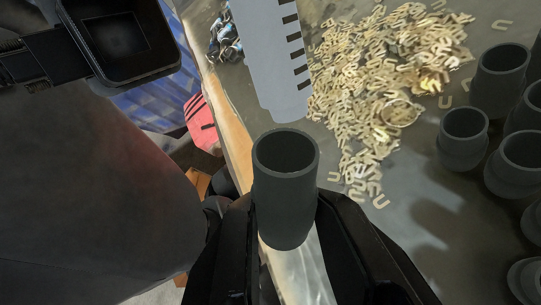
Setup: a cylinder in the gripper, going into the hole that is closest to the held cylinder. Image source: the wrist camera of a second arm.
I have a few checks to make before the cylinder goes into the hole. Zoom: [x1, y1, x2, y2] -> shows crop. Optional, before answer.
[120, 0, 380, 260]
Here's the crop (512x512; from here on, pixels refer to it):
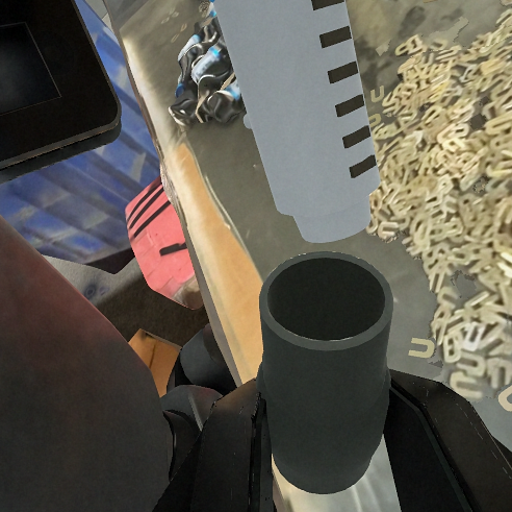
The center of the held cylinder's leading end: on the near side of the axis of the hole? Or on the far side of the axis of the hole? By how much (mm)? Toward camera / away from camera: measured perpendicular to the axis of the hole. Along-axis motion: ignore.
2.4 mm to the far side
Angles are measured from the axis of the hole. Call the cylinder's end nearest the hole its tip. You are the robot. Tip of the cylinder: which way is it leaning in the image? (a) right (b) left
a
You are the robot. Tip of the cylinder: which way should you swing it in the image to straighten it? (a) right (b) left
b
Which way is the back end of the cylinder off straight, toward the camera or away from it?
Away from the camera, by 16°.
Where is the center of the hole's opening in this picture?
(326, 293)
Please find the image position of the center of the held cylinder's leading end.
(336, 227)
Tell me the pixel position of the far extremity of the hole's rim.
(327, 254)
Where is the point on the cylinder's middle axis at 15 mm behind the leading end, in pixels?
(308, 119)
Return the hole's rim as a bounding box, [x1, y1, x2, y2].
[266, 255, 386, 339]
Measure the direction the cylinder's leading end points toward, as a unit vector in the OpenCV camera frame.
[0.27, 0.84, 0.46]
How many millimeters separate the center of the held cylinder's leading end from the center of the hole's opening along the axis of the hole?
10.9 mm
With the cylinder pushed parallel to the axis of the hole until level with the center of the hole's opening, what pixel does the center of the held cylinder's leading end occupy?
(334, 282)
